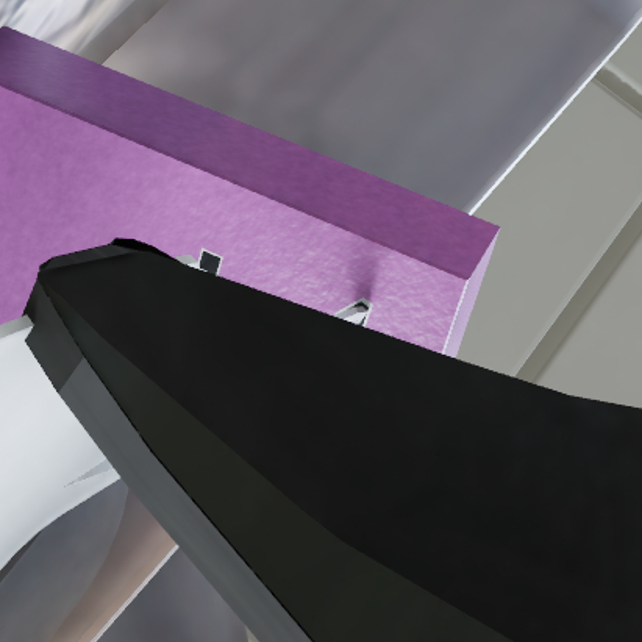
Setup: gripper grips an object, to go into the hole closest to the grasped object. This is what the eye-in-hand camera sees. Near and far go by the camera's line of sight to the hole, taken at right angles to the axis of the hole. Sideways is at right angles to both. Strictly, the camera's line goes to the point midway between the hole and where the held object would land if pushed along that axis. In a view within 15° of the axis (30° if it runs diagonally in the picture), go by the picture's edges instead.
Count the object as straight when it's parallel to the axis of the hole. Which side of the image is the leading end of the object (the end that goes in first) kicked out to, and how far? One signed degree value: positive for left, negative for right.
-12°

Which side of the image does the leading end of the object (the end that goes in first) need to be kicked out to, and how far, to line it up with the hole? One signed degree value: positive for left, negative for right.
12°

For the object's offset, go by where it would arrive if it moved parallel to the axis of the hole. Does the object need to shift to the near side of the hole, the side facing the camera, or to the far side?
far

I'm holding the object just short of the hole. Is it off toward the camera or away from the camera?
It's off toward the camera.

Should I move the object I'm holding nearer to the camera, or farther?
I should move it farther.

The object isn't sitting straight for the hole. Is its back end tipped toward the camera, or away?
Toward

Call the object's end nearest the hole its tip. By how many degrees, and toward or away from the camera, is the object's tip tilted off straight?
2 degrees, away from the camera.

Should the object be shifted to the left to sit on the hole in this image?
Yes

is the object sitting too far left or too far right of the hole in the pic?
too far right

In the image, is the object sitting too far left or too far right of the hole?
Right
